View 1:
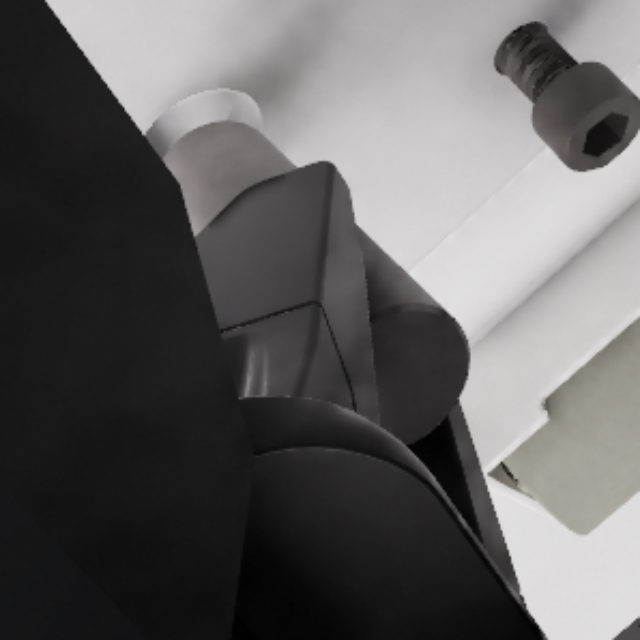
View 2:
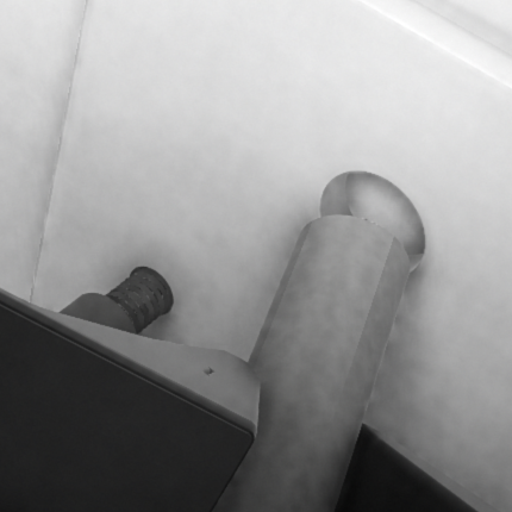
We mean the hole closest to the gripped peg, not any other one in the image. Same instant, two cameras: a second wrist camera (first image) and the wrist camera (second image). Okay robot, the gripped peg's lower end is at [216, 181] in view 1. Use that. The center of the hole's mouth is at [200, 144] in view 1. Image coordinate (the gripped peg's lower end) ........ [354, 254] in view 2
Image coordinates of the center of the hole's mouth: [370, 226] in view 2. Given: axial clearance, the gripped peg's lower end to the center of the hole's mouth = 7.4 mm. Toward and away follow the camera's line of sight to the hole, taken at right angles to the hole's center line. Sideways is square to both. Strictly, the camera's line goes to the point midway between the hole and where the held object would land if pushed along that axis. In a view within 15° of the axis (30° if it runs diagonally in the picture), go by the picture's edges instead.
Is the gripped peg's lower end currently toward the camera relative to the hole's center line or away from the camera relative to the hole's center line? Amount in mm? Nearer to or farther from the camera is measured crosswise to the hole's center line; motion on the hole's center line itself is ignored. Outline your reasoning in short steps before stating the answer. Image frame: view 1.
View 1: leading end at [216, 181], hole at [200, 144]
View 2: leading end at [354, 254], hole at [370, 226]
Let g be the gap along the axis, d the offset away from view 1's camera, and s the offset to the right in view 1
s ≈ -0.9 mm
In view 1 it looks 4.7 mm out along the axis: 0.76 g + 0.65 d = 4.7
In view 2 it looks 1.3 mm across the axis (down is positive): -0.99 d + 0.11 s = 1.3
Solving: g = 7.4 mm, d = -1.4 mm
Final answer: toward, 1.4 mm
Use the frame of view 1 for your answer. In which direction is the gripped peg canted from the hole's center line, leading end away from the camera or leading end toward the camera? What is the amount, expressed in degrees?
away, 20 degrees
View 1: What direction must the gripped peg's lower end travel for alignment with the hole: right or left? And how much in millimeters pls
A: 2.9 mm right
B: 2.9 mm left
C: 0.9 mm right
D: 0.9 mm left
C
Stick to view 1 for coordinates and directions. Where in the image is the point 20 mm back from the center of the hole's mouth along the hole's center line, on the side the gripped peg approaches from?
[274, 251]
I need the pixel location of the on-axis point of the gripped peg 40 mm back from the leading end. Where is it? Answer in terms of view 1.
[355, 336]
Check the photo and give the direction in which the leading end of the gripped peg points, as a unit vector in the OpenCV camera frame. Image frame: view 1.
[-0.39, -0.38, 0.84]
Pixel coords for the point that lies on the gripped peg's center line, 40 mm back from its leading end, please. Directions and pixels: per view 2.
[265, 499]
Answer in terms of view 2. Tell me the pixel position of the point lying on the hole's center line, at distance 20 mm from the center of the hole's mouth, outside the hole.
[294, 296]
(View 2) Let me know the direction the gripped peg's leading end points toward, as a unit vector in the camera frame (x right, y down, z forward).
[0.25, -0.64, 0.73]
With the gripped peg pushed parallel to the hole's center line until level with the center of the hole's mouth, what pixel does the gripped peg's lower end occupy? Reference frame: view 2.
[380, 229]
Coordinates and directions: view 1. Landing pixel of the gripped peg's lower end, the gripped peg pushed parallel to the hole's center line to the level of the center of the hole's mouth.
[190, 143]
